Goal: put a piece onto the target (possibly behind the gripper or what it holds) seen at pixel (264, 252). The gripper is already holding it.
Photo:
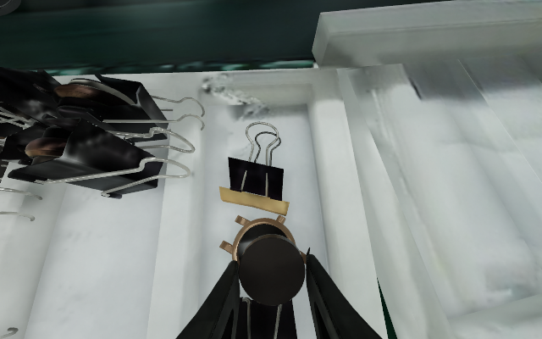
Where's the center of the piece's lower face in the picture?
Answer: (271,264)
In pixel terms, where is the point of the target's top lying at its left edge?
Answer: (232,252)
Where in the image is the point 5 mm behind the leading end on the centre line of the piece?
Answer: (271,269)
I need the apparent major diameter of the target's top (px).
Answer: 69 px
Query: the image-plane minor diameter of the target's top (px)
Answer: 63 px
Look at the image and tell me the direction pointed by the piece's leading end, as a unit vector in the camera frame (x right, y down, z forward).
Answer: [0.01, 0.04, 1.00]
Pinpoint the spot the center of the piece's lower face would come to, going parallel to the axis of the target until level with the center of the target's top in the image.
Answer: (271,260)
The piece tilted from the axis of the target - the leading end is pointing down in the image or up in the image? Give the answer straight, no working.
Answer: Up
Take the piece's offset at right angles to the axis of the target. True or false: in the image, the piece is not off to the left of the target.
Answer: True
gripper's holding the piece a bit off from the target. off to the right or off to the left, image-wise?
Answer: to the right
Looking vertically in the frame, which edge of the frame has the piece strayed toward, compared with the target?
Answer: The bottom edge
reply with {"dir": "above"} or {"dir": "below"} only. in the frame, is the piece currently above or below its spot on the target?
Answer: {"dir": "below"}
